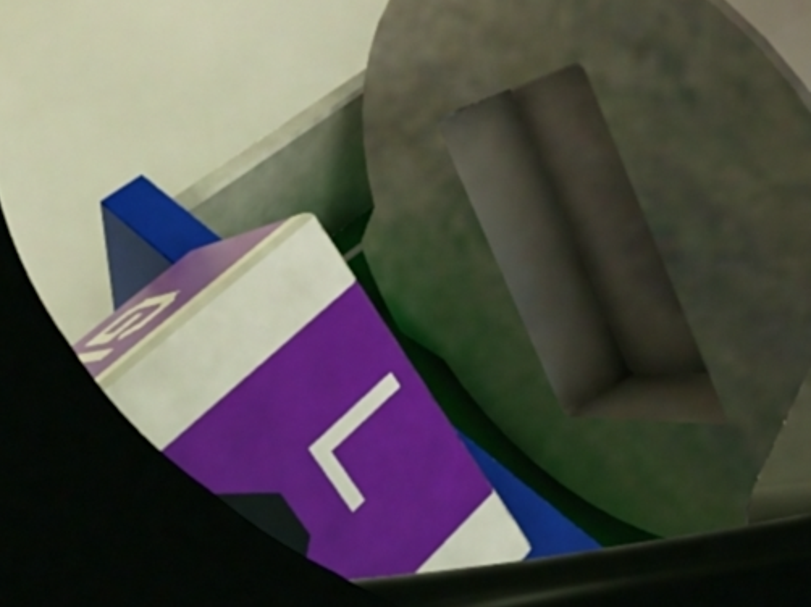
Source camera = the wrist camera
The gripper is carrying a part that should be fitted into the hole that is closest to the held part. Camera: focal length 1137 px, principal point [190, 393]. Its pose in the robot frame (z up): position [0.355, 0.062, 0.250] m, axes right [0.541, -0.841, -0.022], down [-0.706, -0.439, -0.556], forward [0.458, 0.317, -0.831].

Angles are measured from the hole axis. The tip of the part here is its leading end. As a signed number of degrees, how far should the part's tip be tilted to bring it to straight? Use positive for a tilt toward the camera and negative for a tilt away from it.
+2°
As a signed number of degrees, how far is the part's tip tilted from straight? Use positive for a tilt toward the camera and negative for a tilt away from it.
-2°
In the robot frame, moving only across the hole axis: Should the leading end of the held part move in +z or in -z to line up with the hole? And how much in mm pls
-z, 1 mm
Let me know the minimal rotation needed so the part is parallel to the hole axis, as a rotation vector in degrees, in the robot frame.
[1, 2, -11]
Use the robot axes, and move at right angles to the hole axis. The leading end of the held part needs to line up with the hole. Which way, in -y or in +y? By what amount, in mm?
0 mm
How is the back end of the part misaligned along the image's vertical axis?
Tilted down
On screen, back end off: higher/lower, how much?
Lower, 11°
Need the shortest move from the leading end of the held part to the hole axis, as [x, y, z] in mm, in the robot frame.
[0.1, 0.2, -0.7]
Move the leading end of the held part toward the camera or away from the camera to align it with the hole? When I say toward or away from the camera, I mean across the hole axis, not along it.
Away
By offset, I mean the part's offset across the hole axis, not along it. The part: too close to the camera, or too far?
Too close
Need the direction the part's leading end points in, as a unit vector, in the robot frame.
[0.97, -0.22, 0.04]
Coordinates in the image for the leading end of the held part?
[354, 389]
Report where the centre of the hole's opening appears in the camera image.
[571, 260]
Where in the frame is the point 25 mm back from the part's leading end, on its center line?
[255, 480]
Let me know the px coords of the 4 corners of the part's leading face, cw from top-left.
[192, 248], [313, 207], [537, 549], [385, 527]
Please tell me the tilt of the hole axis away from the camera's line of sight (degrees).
54°
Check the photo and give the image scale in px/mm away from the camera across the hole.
3.3
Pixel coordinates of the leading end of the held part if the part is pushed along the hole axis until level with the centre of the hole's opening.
[573, 259]
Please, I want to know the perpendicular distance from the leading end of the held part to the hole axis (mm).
1 mm
